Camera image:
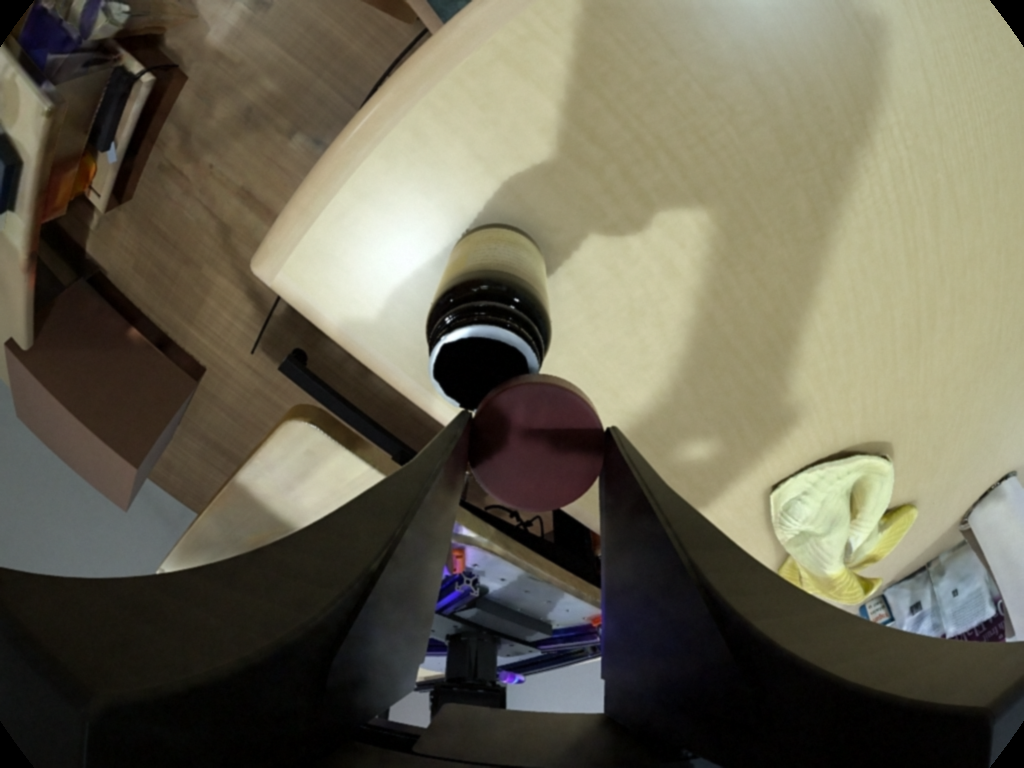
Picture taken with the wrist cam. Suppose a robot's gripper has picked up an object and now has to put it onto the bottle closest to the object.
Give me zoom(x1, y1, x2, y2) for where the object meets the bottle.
zoom(370, 230, 690, 550)
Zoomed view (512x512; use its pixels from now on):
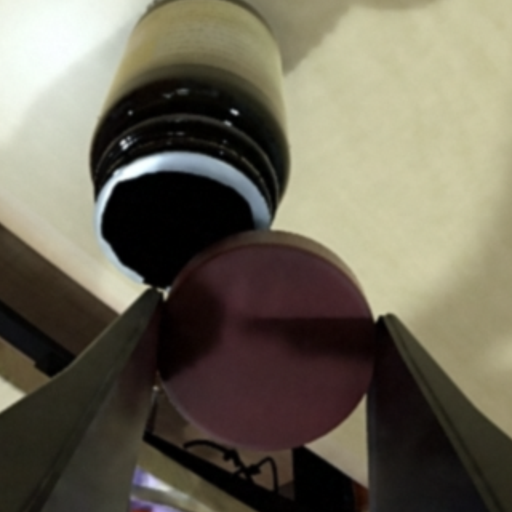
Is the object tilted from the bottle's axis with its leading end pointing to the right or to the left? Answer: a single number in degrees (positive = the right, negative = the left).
3
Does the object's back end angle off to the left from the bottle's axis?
Yes
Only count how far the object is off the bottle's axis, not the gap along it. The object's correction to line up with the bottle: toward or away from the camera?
Toward
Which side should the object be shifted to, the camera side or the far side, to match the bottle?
The camera side, 10.3 mm.
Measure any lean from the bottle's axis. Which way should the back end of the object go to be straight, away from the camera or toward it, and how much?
Away from the camera, 27 degrees.
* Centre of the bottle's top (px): (181, 230)
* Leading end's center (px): (266, 333)
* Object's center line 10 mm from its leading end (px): (266, 352)
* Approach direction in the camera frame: [0.02, -0.63, 0.78]
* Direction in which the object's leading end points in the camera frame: [0.05, -0.21, 0.98]
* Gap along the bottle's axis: 17.8 mm
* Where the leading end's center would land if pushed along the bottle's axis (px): (264, 272)
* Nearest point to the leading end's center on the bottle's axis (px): (173, 290)
